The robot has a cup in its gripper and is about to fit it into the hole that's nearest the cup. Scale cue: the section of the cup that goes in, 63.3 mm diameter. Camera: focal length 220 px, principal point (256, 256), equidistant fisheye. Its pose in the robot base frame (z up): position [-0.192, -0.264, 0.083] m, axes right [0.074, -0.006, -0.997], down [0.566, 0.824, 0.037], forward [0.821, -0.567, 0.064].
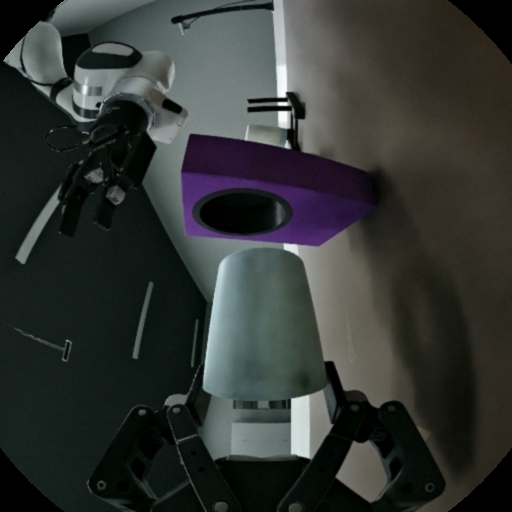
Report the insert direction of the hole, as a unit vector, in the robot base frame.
[-0.29, -0.96, 0.00]
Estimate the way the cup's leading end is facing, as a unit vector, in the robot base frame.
[-0.20, -0.98, 0.01]
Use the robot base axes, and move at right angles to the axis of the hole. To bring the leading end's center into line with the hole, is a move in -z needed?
No
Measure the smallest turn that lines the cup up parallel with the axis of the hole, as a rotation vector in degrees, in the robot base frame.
[1, 0, -6]
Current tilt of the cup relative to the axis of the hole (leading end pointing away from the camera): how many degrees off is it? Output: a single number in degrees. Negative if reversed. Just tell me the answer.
6
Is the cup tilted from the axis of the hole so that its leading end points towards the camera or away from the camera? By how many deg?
Away, 6 deg
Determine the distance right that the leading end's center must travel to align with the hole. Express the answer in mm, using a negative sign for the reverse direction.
-14
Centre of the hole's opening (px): (242, 216)
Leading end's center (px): (261, 262)
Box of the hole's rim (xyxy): [199, 193, 285, 233]
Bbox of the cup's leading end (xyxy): [223, 245, 299, 274]
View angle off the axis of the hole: 62 deg
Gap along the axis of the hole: 36 mm
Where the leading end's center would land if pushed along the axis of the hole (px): (260, 216)
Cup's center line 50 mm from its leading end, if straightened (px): (263, 335)
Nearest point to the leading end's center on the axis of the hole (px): (242, 262)
